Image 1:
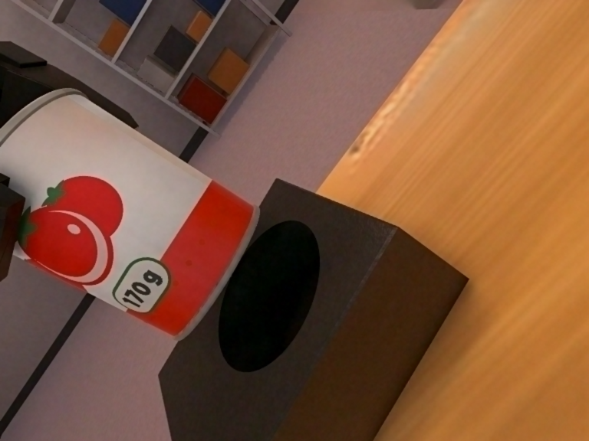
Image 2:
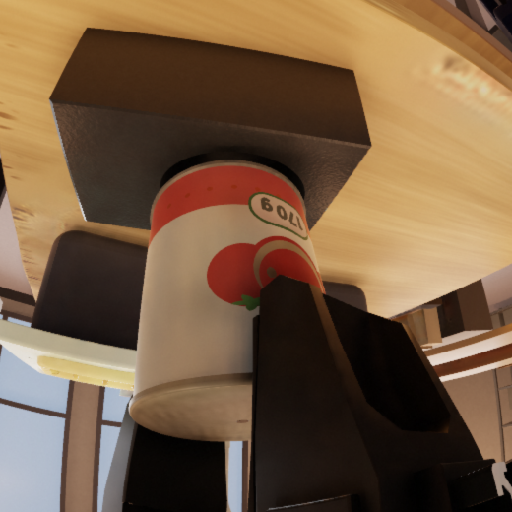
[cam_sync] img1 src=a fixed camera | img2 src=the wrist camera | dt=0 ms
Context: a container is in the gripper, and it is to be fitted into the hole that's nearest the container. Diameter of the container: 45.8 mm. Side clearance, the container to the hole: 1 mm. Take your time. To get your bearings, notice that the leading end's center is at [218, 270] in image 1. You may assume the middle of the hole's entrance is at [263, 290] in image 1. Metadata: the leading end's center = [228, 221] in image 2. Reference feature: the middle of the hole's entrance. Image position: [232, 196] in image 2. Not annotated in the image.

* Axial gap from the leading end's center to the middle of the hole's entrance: 13 mm
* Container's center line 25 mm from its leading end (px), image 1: [144, 227]
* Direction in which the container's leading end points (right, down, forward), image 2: [-0.09, -0.60, 0.80]
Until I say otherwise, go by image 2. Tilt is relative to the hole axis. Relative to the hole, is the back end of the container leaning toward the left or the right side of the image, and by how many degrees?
Toward the right side, 4 degrees
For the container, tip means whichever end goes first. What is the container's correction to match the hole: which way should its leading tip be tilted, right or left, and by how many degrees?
Right, 4 degrees
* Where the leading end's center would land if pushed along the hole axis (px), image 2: [230, 184]
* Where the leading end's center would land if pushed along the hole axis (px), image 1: [252, 285]
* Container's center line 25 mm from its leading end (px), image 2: [232, 291]
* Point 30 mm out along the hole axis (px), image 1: [175, 251]
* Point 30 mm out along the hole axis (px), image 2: [228, 283]
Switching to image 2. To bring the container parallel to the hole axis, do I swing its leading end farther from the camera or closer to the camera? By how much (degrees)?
17° closer
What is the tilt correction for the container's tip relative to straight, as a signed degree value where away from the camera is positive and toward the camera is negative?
-17°
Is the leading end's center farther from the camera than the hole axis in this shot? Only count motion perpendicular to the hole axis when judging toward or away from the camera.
No
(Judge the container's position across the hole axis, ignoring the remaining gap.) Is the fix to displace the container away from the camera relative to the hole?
Yes
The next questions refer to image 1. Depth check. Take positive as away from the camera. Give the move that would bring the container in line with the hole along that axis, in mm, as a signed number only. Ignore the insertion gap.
-7
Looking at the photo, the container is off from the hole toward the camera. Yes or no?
No
